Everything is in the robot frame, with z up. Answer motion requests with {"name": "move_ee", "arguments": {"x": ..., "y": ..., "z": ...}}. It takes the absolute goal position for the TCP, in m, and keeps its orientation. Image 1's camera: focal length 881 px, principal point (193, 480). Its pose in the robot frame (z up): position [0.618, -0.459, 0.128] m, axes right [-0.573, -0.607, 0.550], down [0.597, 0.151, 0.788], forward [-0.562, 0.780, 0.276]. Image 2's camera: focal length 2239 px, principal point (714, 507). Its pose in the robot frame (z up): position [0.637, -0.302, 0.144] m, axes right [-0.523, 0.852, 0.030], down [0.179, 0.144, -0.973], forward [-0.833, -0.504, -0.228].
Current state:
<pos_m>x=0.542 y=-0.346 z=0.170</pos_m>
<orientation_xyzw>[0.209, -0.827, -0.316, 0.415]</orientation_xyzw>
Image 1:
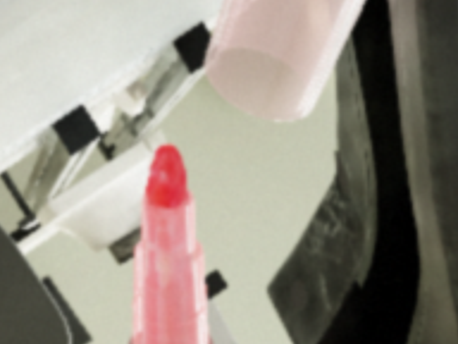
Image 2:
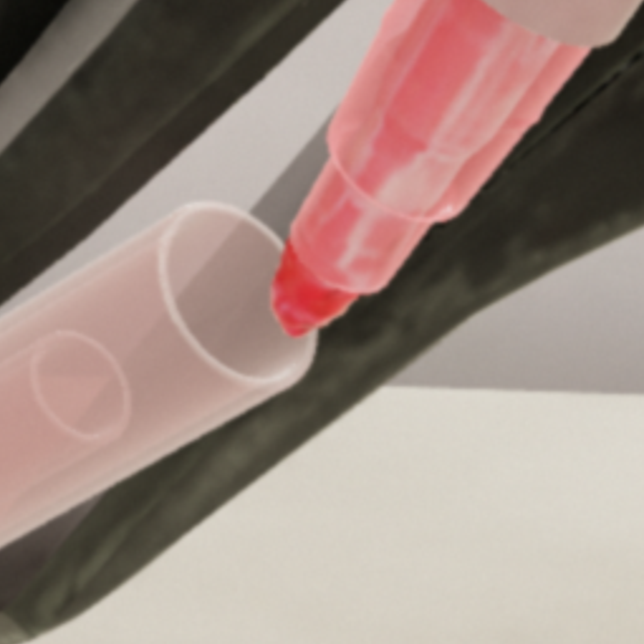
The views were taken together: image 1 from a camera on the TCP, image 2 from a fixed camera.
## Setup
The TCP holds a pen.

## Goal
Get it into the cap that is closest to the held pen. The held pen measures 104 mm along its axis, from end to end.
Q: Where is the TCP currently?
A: x=0.542 y=-0.346 z=0.170

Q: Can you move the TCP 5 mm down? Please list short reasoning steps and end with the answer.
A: Now at x=0.542 y=-0.346 z=0.170
Move by x=0.000 y=0.000 z=-0.005
x: 0.542 + 0.000 = 0.542
y: -0.346 + 0.000 = -0.346
z: 0.170 - 0.005 = 0.165
Answer: {"name": "move_ee", "arguments": {"x": 0.542, "y": -0.346, "z": 0.165}}
